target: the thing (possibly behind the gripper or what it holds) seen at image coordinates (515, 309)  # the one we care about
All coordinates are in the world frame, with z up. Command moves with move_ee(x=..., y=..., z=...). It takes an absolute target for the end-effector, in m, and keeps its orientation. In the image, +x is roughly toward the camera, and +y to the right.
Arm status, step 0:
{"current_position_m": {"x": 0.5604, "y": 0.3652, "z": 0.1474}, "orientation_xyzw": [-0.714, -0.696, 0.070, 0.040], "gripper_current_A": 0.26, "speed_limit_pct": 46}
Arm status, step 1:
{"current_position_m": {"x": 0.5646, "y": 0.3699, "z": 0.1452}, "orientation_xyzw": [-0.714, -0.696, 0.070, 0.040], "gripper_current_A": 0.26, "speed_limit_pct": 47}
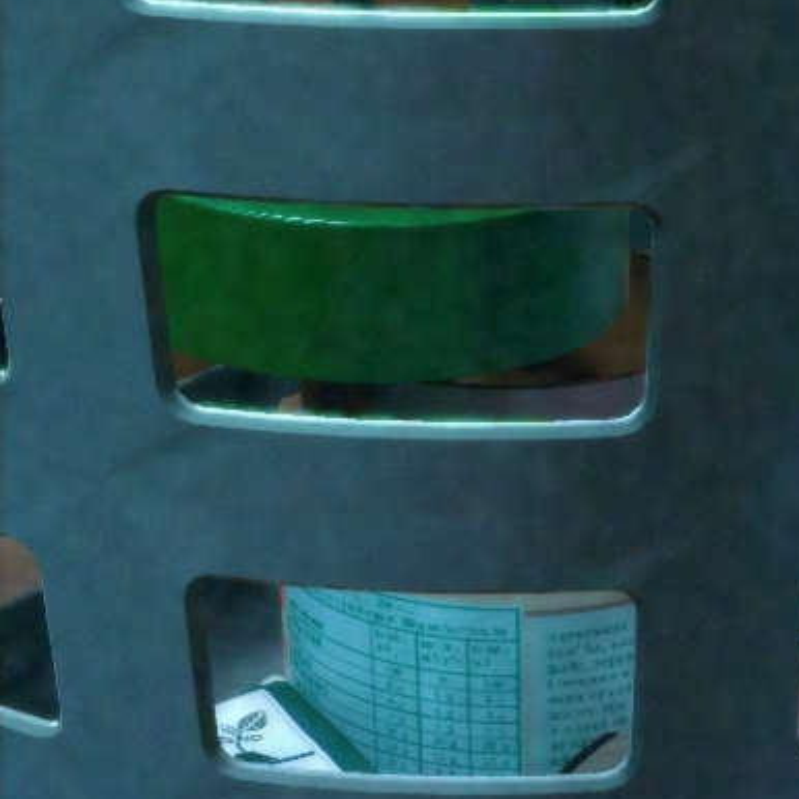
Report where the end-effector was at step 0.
{"x": 0.5604, "y": 0.3652, "z": 0.1474}

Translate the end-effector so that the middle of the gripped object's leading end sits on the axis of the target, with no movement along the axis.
move_ee(x=0.5596, y=0.3887, z=0.1452)
